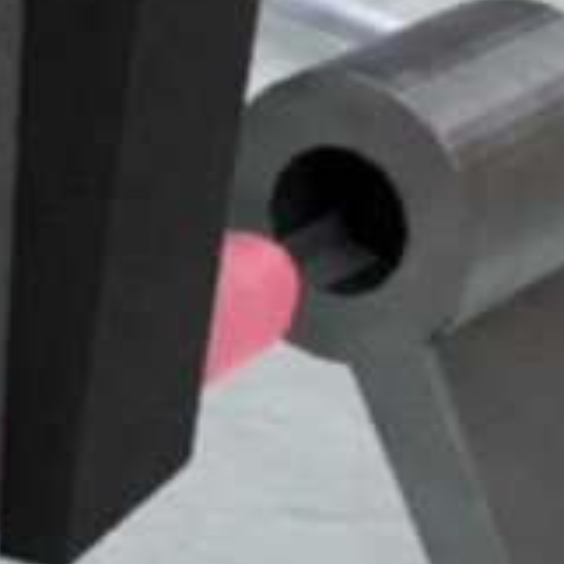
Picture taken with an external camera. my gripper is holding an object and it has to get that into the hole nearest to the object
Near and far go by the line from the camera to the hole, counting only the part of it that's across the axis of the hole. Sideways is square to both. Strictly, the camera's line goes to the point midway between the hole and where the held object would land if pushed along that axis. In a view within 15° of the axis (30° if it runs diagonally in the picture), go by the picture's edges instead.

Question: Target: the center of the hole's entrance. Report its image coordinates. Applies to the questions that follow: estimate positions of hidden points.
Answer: (337, 221)
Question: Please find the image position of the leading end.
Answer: (258, 280)
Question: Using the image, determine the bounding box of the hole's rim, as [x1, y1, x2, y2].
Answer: [270, 144, 406, 297]
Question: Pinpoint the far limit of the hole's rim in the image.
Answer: (279, 251)
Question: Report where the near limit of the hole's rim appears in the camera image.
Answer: (397, 190)
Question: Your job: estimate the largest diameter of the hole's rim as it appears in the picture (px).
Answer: 157
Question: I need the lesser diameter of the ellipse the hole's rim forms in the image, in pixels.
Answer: 130
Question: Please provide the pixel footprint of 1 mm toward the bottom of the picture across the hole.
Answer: 12.3
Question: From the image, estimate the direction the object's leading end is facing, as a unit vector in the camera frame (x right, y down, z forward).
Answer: [0.44, -0.27, 0.86]
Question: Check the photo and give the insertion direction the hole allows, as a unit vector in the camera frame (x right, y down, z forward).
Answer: [0.54, -0.31, 0.78]
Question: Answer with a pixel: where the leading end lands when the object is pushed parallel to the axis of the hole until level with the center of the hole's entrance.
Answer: (334, 241)
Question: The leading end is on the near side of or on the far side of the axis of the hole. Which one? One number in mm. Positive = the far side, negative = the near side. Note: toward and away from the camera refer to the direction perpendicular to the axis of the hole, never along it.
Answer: 1
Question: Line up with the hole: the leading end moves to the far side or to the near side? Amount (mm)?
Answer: 1 mm to the near side
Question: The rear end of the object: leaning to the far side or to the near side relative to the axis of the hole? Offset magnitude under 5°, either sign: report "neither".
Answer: near side
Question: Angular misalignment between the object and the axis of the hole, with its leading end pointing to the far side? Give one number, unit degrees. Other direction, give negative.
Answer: 7
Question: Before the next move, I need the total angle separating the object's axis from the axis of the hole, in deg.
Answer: 7
